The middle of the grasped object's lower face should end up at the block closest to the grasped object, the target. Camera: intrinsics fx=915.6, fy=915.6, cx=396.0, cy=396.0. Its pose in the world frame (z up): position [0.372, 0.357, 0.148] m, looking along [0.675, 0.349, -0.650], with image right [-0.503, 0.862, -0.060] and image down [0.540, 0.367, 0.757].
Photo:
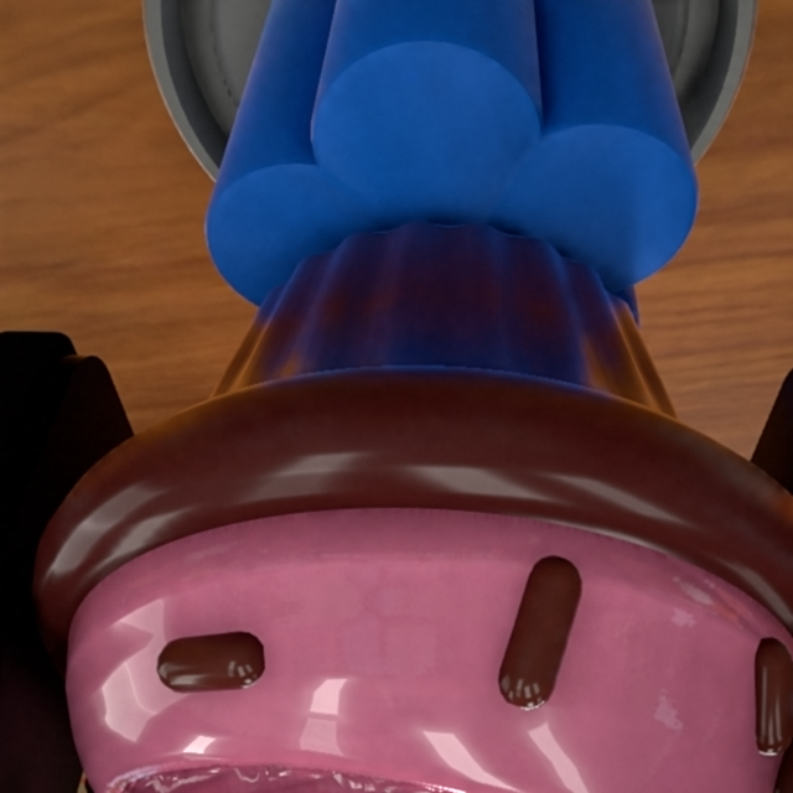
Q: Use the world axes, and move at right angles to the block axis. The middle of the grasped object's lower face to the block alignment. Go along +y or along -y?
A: -y
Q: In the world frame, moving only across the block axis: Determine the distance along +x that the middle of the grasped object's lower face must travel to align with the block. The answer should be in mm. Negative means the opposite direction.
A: -8.1
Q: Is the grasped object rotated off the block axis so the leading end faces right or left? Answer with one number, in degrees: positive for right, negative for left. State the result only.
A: 0
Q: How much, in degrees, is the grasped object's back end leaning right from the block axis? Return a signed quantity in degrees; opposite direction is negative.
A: 0
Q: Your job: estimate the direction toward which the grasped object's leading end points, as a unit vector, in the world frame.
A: [-0.01, 0.01, -1.00]
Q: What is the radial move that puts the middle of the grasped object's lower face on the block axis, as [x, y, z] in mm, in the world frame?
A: [-8.1, -4.8, 0.0]
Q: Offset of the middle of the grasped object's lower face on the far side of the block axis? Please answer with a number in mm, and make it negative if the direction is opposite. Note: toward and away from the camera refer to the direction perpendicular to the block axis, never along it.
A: 9.4
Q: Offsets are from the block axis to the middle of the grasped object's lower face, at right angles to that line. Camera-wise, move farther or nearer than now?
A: Nearer
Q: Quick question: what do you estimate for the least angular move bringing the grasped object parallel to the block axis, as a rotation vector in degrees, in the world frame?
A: [0, 0, 0]
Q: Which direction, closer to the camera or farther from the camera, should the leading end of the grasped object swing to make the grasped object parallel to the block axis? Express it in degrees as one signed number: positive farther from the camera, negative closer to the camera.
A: 0
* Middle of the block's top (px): [448, 271]
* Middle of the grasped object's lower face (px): [443, 368]
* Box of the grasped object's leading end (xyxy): [250, 212, 641, 481]
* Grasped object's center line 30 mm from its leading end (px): [428, 711]
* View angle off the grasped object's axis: 48°
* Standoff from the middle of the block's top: 1.9 mm
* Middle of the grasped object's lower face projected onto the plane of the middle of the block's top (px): [444, 352]
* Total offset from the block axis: 9.4 mm
